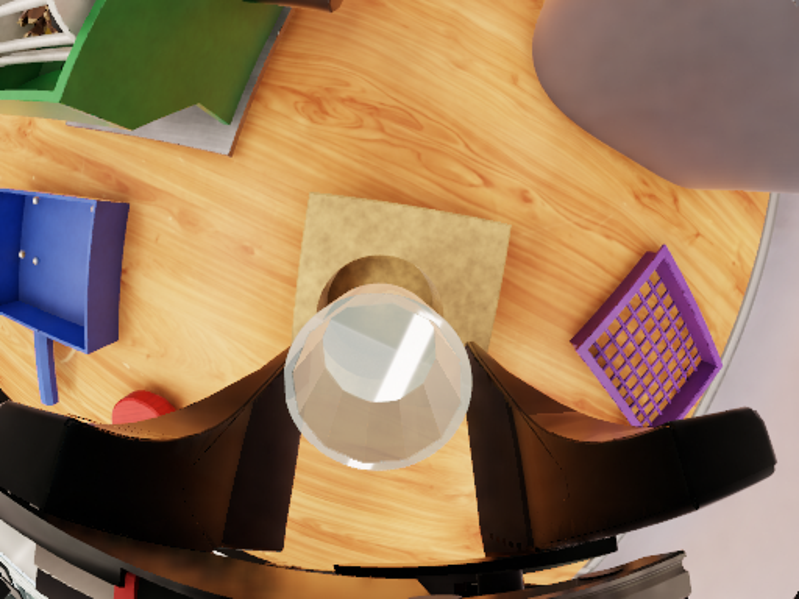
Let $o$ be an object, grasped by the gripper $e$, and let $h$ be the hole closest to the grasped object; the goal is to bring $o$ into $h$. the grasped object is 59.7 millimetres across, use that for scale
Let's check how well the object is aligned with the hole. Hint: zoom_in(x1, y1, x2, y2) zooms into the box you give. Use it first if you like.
zoom_in(250, 190, 520, 460)
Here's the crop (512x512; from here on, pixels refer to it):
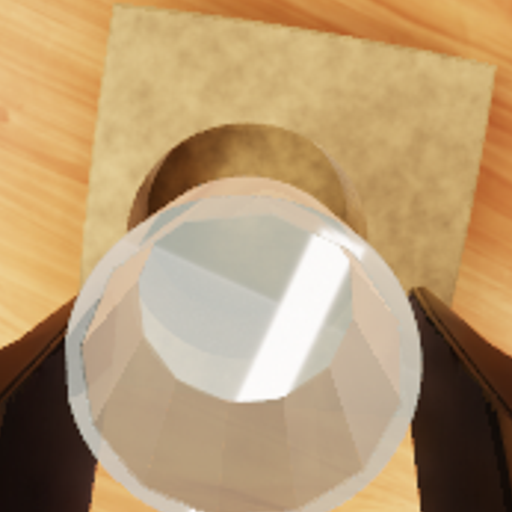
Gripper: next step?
Tilt the object's tail end 4 deg down in the image, pivoting on its leading end. Move the object 11 mm up in the image. Then guide it straight in.
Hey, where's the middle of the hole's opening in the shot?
[247, 245]
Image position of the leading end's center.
[246, 293]
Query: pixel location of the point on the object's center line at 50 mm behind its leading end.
[243, 349]
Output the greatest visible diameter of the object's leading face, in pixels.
231 px
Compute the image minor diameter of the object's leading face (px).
224 px
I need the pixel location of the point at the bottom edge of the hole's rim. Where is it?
[248, 359]
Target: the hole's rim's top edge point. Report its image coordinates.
[246, 122]
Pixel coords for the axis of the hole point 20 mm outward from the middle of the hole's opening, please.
[247, 264]
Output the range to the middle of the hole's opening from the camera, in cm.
18.0 cm
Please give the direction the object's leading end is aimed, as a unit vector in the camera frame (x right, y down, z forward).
[-0.04, -0.09, 1.00]
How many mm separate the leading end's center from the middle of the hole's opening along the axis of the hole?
Hard to tell from nearly end-on: probably 2 to 21 mm. A look from the side would settle it.
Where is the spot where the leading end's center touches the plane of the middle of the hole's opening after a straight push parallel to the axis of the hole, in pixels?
[246, 287]
